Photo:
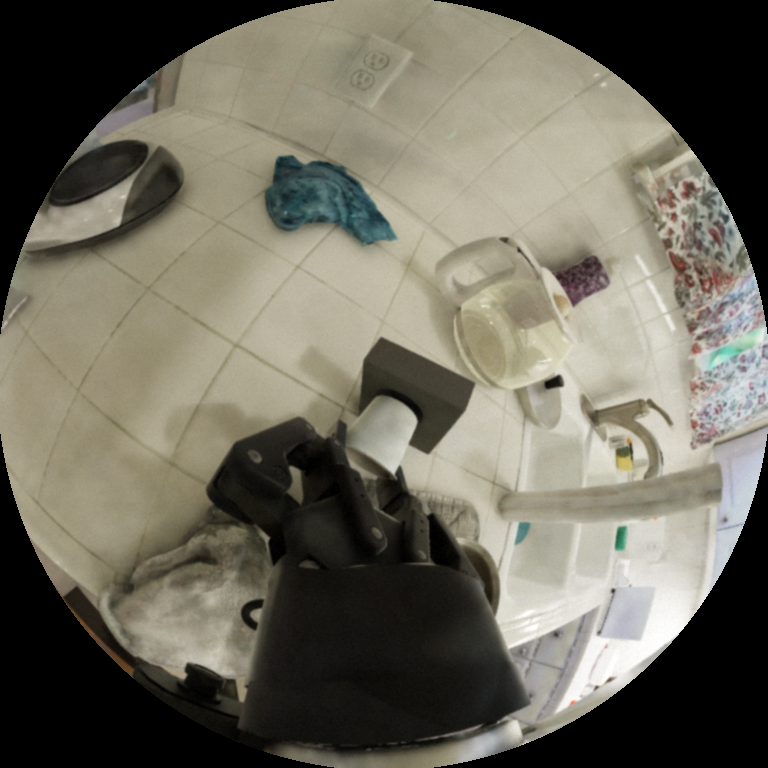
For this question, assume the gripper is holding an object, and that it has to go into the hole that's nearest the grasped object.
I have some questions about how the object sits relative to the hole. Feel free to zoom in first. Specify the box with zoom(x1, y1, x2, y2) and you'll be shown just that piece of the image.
zoom(340, 360, 450, 470)
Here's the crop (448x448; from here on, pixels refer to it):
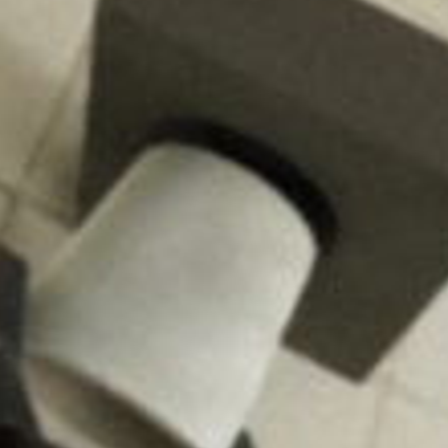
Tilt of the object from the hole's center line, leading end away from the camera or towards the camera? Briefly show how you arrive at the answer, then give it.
Leading end at (228, 206)
30 mm back along its center line: (142, 343)
If it were straight, that would be at (149, 343)
The difference has a component of 4.5 px away from the camera
At about 2.01 px/mm, that's 4.5 / 2.01 = 2.2 mm
Its tail end leans asin(2.2 / 30) = 4° that way, so its leading end points towards the camera
Final answer: towards
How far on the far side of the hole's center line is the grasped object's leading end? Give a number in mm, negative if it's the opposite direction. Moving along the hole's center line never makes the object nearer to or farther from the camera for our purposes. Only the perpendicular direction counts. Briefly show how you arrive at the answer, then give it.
Leading end at (228, 206), hole at (235, 195)
Gap along the axis ≈ 2.7 mm
Pushed straight in, it lands at (235, 195)
Its miss has a component of 0.8 px towards the camera
Scale that way ≈ 2.68 px/mm
Offset = 0.8 / 2.68 = 0.3 mm
Final answer: -0.3
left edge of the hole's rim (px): (136, 139)
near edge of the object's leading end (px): (250, 167)
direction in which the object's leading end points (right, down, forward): [0.50, -0.73, 0.46]
